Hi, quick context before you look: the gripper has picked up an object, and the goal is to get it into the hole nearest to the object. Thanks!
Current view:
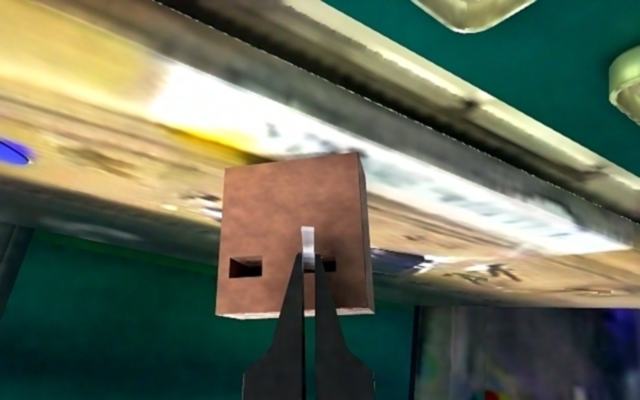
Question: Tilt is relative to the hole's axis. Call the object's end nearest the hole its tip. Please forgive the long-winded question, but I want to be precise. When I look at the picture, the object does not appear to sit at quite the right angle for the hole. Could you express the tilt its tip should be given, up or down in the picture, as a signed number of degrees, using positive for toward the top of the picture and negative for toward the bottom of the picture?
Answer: +5°
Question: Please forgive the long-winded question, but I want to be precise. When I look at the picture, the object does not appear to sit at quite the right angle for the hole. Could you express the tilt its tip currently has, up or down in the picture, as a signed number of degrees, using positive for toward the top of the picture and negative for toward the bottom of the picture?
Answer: -5°
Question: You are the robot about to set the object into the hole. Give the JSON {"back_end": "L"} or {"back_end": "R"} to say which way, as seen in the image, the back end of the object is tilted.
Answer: {"back_end": "R"}
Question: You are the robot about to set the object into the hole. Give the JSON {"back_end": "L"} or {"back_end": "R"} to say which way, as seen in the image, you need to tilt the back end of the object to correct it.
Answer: {"back_end": "L"}
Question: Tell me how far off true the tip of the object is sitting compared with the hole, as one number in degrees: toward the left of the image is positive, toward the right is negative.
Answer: 13°
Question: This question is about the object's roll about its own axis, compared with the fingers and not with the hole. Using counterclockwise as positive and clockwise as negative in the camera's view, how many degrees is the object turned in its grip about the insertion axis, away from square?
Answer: -5°
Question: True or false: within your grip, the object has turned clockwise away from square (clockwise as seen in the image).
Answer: True
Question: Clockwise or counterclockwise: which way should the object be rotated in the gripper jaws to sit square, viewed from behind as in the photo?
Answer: Counterclockwise
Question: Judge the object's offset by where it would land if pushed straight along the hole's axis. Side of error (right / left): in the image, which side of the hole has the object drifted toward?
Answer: Left
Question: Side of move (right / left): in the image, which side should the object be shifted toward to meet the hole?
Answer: Right
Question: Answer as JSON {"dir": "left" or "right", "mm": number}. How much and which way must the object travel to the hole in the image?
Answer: {"dir": "right", "mm": 1.6}
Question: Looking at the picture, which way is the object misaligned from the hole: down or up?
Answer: Down
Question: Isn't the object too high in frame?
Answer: No
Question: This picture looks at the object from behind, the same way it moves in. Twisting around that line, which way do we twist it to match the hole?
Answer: Counterclockwise.
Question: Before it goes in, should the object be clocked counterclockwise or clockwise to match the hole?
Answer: counterclockwise
